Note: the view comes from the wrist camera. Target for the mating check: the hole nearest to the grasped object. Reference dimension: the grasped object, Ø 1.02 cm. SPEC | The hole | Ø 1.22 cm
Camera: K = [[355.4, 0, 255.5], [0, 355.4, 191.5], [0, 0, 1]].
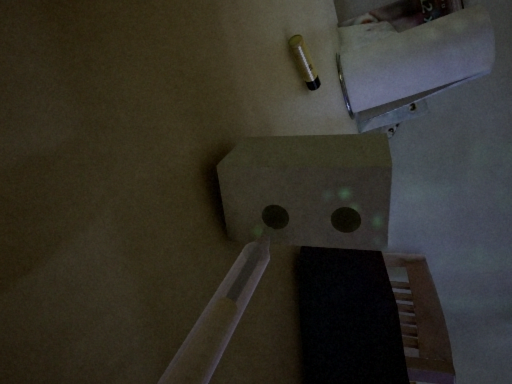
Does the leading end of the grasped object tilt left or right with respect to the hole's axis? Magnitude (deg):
right, 3°

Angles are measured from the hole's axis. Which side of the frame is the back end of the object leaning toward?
Left

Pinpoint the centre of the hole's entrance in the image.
(275, 217)

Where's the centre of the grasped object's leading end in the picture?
(268, 232)

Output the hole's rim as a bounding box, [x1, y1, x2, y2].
[261, 204, 289, 229]

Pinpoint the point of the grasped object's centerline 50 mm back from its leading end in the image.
(218, 320)

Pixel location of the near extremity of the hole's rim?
(280, 206)

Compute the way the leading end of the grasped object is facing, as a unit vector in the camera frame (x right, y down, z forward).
[0.31, -0.40, 0.86]

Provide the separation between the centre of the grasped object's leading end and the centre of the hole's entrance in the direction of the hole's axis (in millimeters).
12.9 mm

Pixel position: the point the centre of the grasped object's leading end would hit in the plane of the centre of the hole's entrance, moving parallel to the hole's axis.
(275, 216)
